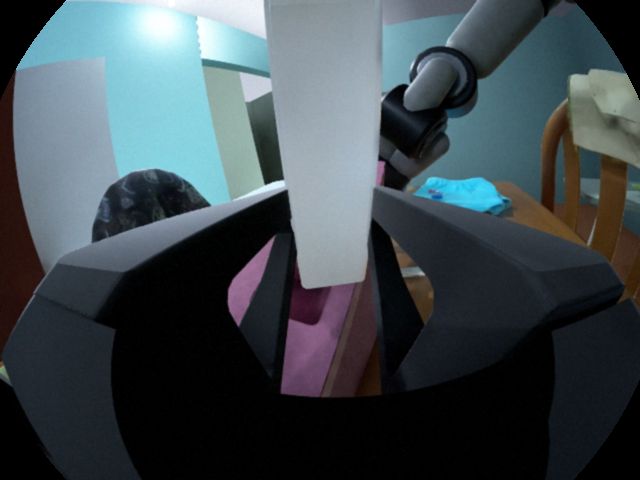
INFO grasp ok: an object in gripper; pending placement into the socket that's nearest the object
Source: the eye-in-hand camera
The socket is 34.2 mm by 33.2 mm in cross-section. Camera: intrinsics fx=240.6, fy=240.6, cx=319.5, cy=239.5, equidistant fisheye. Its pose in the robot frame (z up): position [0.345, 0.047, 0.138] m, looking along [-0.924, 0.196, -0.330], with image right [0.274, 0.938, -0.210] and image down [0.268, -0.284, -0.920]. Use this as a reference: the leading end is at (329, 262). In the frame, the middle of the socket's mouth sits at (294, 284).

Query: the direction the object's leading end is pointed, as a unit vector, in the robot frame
[-0.40, -0.03, -0.91]
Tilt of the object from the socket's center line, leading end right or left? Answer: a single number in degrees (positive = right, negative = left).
-1
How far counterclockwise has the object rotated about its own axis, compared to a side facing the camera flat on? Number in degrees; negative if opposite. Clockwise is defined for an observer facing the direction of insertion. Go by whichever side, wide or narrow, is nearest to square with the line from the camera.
8
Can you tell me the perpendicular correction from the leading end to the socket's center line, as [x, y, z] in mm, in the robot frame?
[2.8, -18.3, -1.4]
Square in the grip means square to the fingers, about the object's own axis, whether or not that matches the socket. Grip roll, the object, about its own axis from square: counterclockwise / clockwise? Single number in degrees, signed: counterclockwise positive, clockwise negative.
11
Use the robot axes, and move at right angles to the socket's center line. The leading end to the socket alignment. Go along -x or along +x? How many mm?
3 mm +x
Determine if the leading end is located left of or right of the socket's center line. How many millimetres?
17 mm right
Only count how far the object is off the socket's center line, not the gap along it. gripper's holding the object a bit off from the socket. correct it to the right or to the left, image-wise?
to the left
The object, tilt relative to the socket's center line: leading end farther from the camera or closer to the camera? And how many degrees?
2° closer
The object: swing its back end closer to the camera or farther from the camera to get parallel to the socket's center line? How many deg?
2° closer
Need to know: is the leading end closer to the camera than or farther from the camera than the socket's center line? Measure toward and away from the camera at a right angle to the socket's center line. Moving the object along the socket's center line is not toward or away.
Farther
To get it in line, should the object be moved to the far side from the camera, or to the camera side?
To the camera side, 7 mm.
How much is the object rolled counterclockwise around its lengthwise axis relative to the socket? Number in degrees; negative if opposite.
27
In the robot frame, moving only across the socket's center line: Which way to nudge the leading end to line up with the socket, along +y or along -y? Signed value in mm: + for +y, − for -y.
-18
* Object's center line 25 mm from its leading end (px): (327, 219)
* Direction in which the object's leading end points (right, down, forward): [0.05, 0.74, 0.67]
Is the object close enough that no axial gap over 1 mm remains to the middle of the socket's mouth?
No
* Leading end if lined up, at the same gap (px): (293, 280)
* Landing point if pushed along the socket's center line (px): (329, 267)
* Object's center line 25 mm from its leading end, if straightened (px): (326, 220)
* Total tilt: 2°
